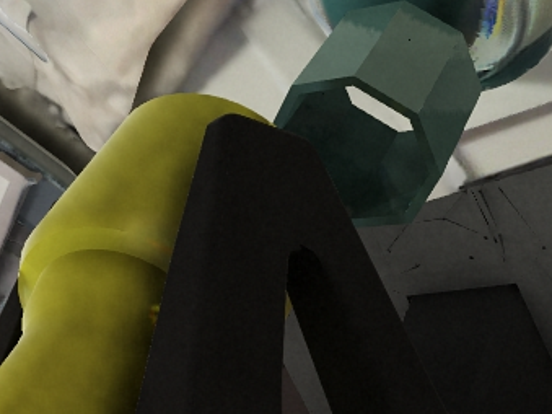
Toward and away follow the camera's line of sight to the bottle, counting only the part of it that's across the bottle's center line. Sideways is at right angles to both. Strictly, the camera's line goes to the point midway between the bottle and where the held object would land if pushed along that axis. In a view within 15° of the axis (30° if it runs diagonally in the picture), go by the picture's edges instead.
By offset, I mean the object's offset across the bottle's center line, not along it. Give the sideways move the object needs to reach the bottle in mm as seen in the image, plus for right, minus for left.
+11.3 mm
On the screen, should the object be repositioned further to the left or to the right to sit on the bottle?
It should be repositioned further to the right.
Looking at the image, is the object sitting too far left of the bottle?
Yes
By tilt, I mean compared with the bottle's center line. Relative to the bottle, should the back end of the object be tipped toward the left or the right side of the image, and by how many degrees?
Toward the left side, 2 degrees
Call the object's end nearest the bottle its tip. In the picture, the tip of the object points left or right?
left
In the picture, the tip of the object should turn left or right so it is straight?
right
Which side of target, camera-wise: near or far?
Far.
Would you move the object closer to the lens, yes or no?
Yes
